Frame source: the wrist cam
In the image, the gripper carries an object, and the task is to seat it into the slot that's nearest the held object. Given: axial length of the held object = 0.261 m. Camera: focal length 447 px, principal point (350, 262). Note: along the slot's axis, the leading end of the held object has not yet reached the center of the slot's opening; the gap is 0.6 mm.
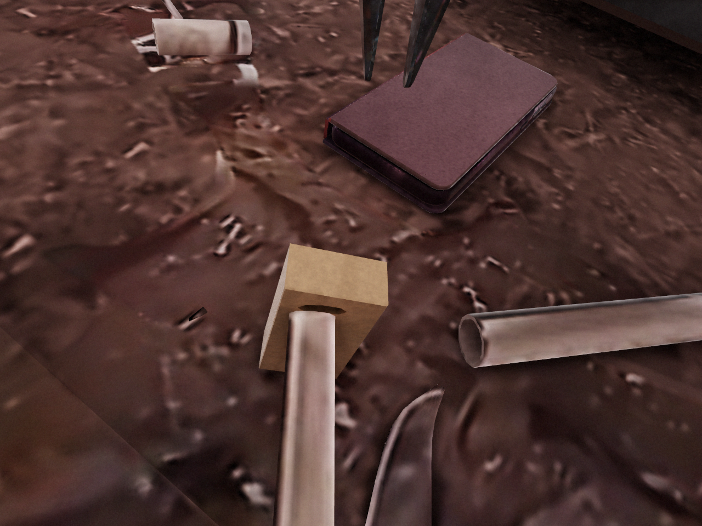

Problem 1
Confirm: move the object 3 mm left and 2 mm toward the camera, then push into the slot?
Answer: Not yet. That move goes the wrong way. Move the object 3 mm right and 2 mm toward the camera. Then guide it straight in.
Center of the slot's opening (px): (322, 309)
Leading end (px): (312, 314)
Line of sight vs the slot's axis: 60 deg
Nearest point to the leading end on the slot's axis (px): (322, 311)
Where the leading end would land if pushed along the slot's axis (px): (312, 312)
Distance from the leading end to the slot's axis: 4 mm
